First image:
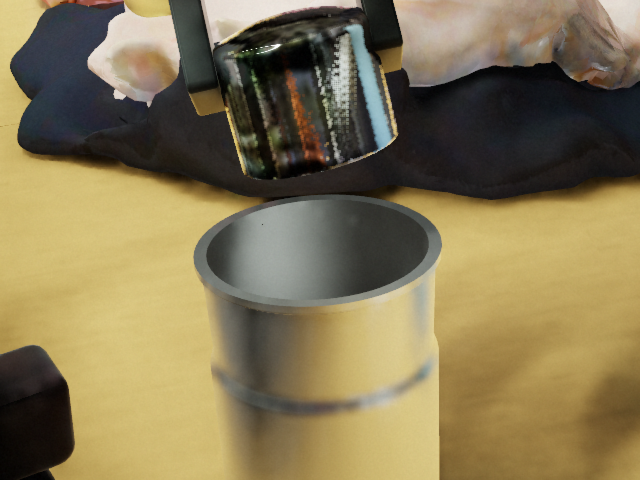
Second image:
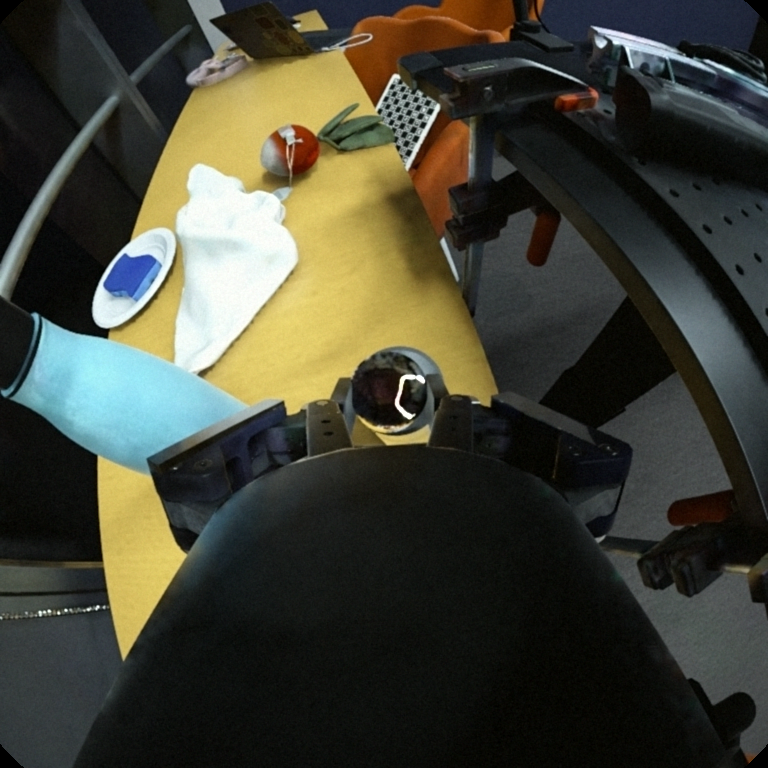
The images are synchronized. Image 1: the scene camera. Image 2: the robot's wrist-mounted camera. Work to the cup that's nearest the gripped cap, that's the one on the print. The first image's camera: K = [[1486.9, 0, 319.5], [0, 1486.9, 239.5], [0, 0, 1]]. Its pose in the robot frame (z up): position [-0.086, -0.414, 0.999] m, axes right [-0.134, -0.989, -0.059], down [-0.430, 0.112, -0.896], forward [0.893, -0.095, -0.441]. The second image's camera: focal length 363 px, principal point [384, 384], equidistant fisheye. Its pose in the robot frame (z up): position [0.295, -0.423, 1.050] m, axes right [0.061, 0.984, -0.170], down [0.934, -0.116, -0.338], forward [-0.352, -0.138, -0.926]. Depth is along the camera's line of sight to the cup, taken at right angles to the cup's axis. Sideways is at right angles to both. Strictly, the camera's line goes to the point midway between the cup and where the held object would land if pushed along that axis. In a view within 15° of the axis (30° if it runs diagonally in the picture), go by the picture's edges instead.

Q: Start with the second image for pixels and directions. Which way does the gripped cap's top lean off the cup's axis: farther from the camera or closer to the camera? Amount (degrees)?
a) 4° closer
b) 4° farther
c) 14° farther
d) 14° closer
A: d
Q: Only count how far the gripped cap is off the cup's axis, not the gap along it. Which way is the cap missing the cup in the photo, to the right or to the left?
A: It's missing it to the left.
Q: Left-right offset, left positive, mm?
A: 7.2 mm
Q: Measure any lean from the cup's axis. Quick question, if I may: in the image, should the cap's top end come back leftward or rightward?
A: It should come back 6° leftward.
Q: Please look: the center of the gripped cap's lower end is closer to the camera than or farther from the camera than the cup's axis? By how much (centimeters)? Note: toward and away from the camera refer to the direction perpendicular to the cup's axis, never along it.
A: Closer, 0.94 cm
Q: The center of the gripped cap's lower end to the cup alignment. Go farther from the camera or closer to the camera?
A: Farther
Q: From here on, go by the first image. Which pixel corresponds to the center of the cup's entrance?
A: [317, 250]
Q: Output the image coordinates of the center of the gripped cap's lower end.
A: [321, 153]
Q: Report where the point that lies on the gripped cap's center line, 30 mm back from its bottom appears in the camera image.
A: [287, 29]
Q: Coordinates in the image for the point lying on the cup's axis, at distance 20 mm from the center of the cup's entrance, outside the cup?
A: [312, 171]
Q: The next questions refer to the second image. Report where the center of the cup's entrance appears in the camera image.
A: [397, 389]
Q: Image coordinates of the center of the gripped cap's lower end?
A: [387, 398]
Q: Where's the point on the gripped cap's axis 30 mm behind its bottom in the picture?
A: [389, 389]
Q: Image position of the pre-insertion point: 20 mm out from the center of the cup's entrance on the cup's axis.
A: [392, 378]
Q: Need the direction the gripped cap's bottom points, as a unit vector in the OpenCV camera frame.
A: [-0.02, 0.17, 0.99]
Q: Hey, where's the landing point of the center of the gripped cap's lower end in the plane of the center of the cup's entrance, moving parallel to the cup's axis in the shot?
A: [392, 408]
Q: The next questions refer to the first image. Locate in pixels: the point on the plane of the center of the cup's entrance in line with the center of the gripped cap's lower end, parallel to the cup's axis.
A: [325, 227]
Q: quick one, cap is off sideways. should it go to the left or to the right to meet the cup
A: to the left
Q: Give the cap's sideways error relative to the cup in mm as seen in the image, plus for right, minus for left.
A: +2.3 mm
